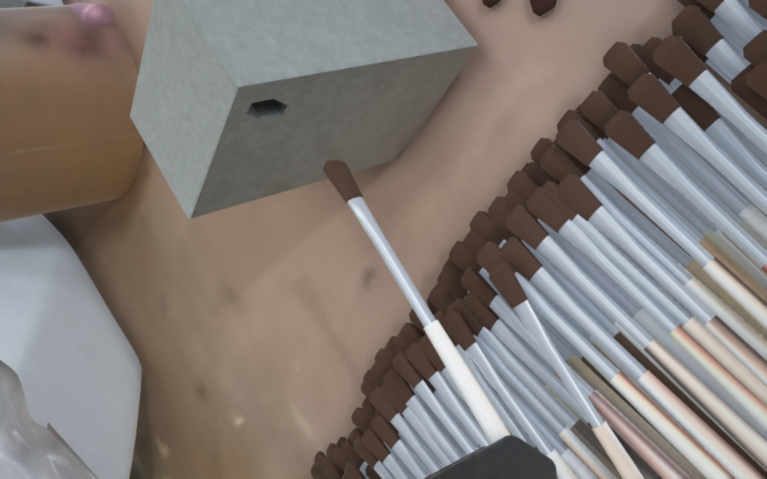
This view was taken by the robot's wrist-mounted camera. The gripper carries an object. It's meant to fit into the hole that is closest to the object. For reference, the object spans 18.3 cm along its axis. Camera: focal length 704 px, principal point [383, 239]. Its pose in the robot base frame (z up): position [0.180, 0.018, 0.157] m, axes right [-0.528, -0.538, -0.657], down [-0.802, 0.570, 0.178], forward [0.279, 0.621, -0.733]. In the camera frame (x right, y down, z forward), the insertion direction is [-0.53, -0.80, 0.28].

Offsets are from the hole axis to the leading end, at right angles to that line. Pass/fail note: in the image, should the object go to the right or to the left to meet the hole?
To the left

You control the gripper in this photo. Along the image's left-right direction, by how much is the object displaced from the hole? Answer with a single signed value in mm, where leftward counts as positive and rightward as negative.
-5.4 mm

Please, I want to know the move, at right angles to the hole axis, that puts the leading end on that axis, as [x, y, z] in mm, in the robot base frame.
[0.0, -0.3, 8.6]

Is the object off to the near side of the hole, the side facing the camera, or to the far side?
far

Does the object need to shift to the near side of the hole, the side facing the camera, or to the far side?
near

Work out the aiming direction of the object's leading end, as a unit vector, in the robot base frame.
[1.00, -0.08, 0.04]

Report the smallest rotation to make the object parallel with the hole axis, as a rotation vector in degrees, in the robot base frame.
[0, 2, 5]

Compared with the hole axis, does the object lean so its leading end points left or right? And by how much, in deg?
Right, 1.8°

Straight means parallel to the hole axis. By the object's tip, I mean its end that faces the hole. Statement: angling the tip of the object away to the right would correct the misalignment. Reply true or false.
false

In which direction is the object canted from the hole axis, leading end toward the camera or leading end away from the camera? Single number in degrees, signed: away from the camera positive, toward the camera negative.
-4.9

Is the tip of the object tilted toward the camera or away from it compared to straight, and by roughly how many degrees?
Toward the camera, 4.9°

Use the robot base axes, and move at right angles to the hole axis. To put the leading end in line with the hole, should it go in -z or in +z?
+z

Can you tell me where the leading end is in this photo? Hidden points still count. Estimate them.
[331, 161]

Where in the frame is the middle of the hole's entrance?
[267, 109]

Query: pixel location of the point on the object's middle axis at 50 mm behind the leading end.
[453, 362]

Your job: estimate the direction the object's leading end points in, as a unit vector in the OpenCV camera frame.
[-0.51, -0.84, 0.20]

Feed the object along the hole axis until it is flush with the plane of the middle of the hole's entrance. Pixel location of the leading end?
[296, 108]

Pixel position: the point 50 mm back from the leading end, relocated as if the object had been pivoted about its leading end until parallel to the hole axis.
[460, 357]
